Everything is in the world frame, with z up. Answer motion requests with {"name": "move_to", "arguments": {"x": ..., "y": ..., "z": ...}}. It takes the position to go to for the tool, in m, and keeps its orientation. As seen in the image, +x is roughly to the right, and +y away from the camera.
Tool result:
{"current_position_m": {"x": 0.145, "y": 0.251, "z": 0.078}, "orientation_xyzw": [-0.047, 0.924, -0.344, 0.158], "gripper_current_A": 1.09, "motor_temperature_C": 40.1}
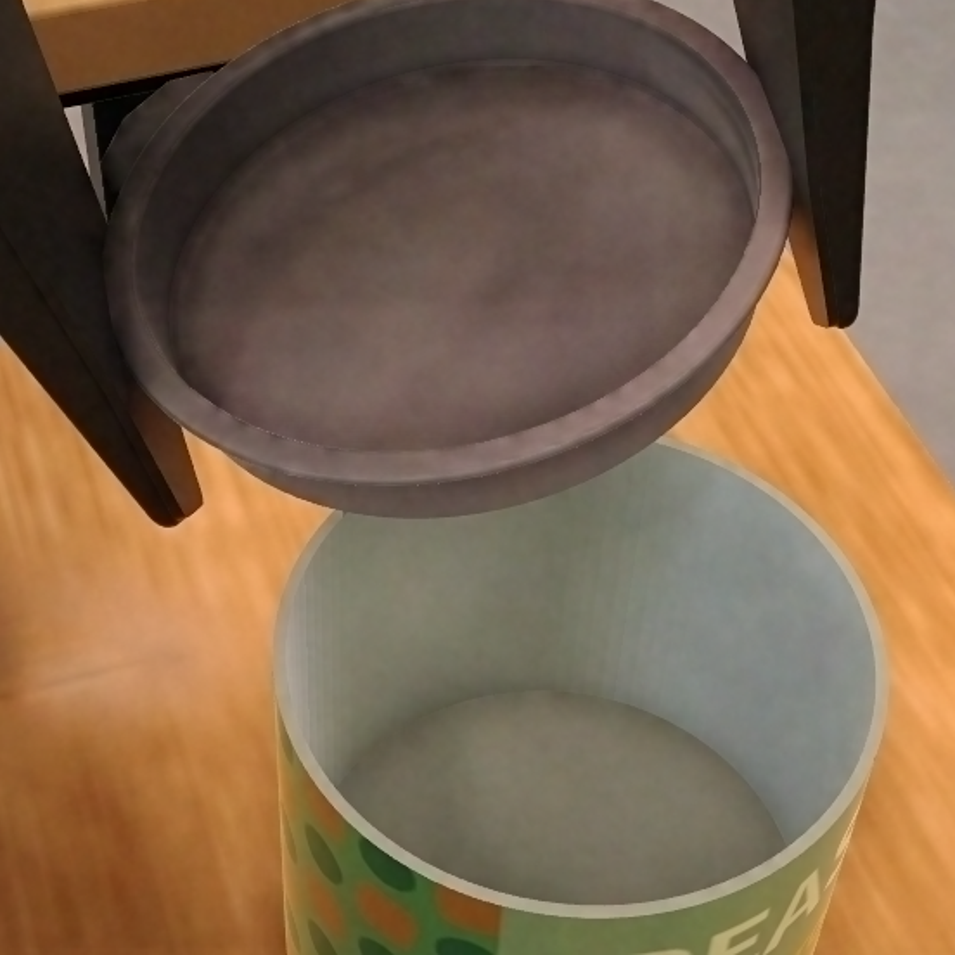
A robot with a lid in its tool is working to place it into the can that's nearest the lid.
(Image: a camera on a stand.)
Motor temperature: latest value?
40.1 C
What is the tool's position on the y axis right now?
0.251
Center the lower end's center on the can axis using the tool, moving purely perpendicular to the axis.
{"name": "move_to", "arguments": {"x": 0.159, "y": 0.230, "z": 0.078}}
